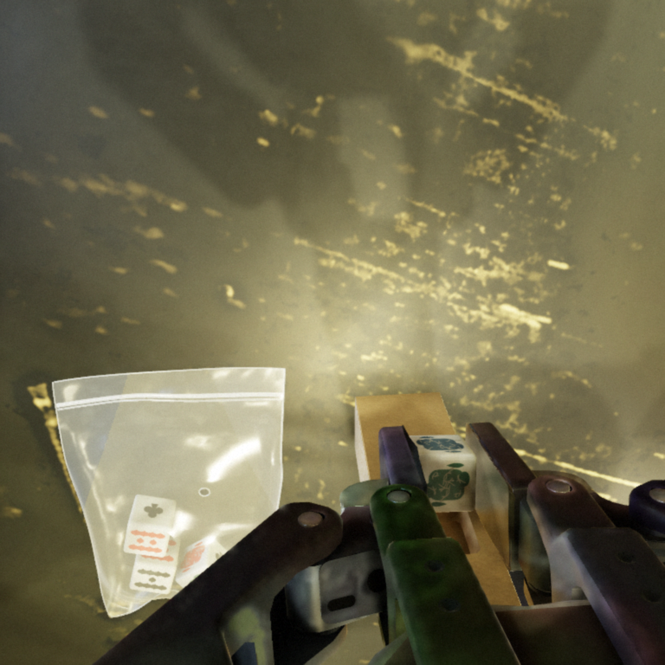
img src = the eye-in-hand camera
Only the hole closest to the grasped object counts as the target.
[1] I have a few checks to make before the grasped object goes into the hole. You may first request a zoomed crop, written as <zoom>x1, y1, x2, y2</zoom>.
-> <zoom>330, 380, 510, 560</zoom>
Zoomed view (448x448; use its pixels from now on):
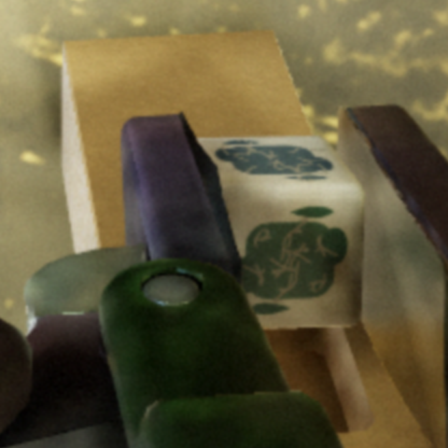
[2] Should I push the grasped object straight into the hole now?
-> No. Tilt the grasped object's tail end 3 degrees to the right and 19 degrees nearer to the camera, pivoting on its leading end. Move the grasped object 2.0 mm nearer to the camera. Then push it straight in.
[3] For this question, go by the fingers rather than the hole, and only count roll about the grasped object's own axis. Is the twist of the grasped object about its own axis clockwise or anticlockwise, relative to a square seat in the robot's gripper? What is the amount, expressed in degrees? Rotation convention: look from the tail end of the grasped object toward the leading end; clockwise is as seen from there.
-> anticlockwise, 2 degrees
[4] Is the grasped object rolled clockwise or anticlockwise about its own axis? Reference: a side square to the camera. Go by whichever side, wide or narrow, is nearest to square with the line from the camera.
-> anticlockwise
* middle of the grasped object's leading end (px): [270, 297]
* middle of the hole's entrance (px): [262, 363]
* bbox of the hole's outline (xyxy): [156, 291, 378, 443]
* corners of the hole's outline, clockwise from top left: [156, 302], [330, 291], [378, 430], [186, 443]
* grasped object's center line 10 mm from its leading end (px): [273, 211]
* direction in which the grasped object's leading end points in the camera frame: [-0.01, 0.98, 0.18]
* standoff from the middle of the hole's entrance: 7.8 mm
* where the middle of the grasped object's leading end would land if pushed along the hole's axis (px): [265, 349]
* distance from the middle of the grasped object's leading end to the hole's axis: 2.1 mm
